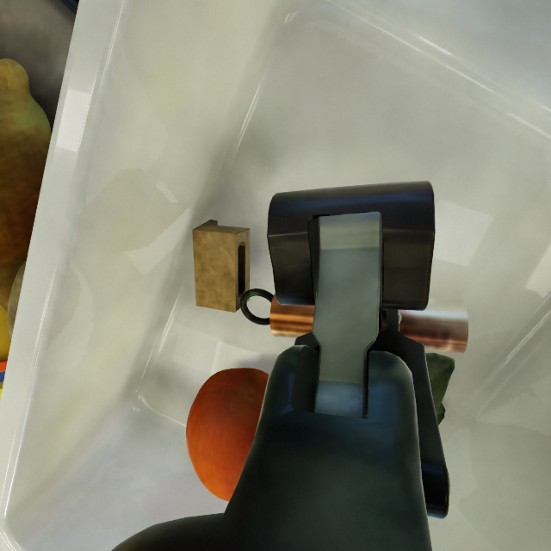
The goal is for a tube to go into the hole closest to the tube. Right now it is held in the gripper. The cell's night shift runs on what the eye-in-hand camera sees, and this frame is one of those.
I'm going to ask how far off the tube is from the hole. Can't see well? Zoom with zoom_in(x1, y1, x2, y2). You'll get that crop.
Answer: zoom_in(140, 170, 360, 390)
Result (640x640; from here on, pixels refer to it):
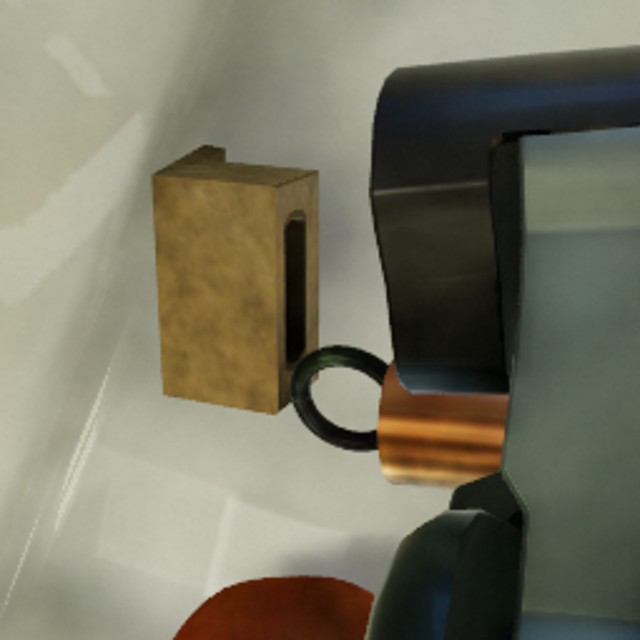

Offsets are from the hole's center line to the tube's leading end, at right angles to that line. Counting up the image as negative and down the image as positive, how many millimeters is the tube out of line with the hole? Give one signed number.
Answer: +20.0 mm

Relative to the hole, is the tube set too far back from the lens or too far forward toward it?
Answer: Too far back from the lens, 3.8 mm.

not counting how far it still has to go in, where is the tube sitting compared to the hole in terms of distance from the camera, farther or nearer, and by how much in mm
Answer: farther, 3.8 mm

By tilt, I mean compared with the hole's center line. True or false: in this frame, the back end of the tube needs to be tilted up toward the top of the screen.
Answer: False

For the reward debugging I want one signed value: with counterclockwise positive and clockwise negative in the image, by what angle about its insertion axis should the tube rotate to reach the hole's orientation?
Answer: -15°

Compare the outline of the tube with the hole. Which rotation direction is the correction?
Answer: Clockwise
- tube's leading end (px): (291, 396)
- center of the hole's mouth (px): (295, 291)
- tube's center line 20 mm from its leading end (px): (389, 402)
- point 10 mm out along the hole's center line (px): (344, 297)
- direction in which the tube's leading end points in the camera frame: [-0.95, -0.03, 0.31]

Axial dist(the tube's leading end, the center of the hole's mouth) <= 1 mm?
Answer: yes
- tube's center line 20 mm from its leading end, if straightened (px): (388, 412)
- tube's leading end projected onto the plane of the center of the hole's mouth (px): (287, 395)
